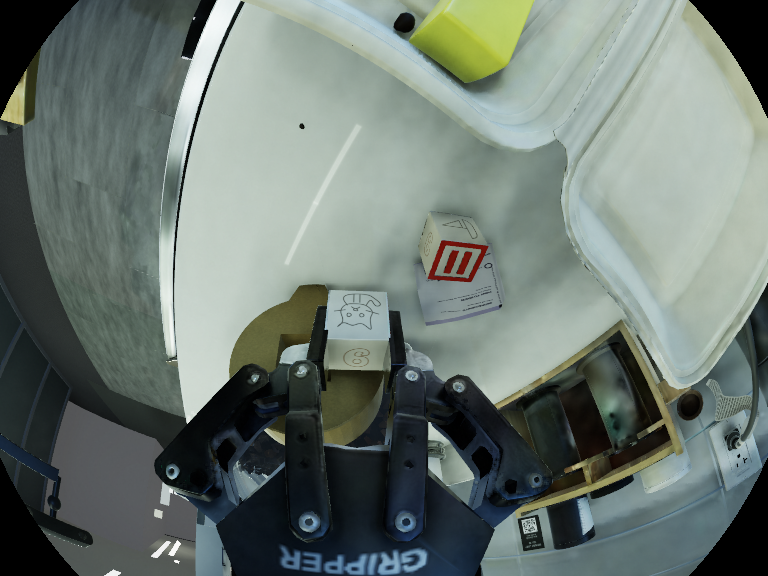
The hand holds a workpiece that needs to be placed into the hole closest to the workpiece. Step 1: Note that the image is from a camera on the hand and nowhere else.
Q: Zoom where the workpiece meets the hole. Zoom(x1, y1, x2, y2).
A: zoom(240, 220, 540, 520)
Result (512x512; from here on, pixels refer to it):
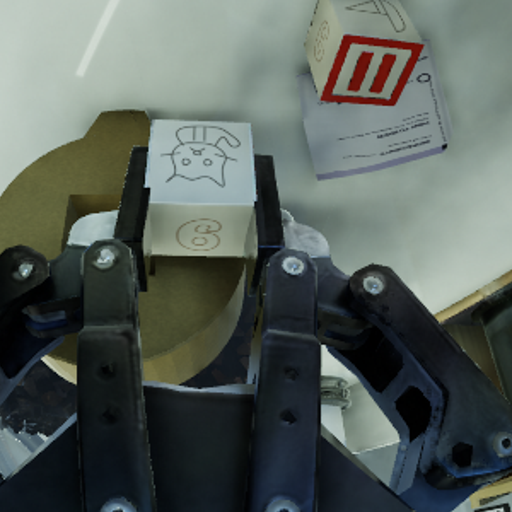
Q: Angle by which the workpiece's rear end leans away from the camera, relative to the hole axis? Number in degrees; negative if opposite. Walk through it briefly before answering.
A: Leading end at [197, 216]
20 mm back along its center line: [199, 179]
If it were straight, that would be at [195, 179]
The difference has a component of 1.6 px toward the camera
At about 2.74 px/mm, that's 1.6 / 2.74 = 0.6 mm
Its rear end leans asin(0.6 / 20) = 2° that way, so its leading end points away from the camera
Answer: -2
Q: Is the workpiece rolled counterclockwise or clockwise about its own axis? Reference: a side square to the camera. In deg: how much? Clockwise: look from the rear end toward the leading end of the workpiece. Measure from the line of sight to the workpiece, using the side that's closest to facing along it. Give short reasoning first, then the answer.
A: Across its leading end, its midline runs from [151, 214] to [243, 217]
Square to the camera, that would run from [151, 213] to [243, 218]
So it's rolled about 2° counterclockwise
Answer: counterclockwise, 2°
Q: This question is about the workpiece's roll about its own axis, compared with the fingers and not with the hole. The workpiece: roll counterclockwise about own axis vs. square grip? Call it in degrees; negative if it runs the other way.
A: 1
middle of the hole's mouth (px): [108, 233]
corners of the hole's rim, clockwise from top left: [69, 194], [157, 193], [155, 275], [57, 275]
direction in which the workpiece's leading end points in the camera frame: [-0.10, 0.69, 0.72]
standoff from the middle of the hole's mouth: 12.4 mm
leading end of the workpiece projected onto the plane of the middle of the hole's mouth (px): [199, 235]
